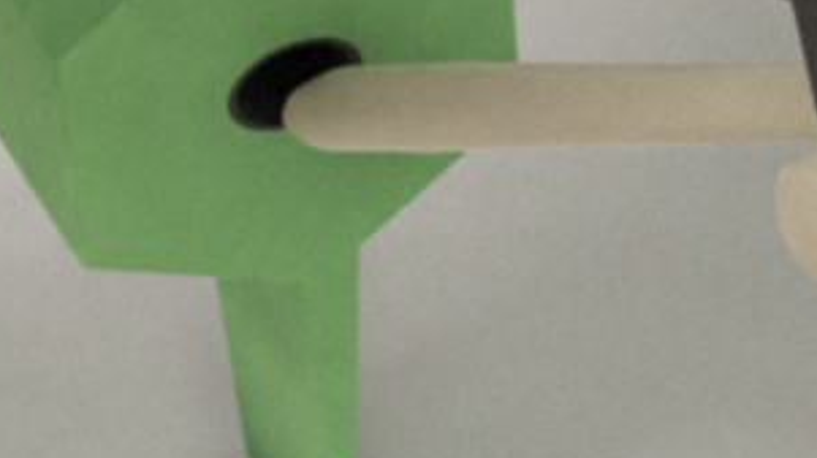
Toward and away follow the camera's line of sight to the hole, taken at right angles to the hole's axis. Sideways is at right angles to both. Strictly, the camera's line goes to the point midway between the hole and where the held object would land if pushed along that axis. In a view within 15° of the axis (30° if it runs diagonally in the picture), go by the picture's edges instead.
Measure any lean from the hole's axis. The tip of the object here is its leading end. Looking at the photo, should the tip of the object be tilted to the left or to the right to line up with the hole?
To the right.
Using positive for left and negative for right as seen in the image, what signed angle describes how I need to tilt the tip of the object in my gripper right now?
-22°
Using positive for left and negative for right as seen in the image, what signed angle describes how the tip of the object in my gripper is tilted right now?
22°
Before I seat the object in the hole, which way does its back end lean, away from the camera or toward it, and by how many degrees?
Toward the camera, by 29 degrees.
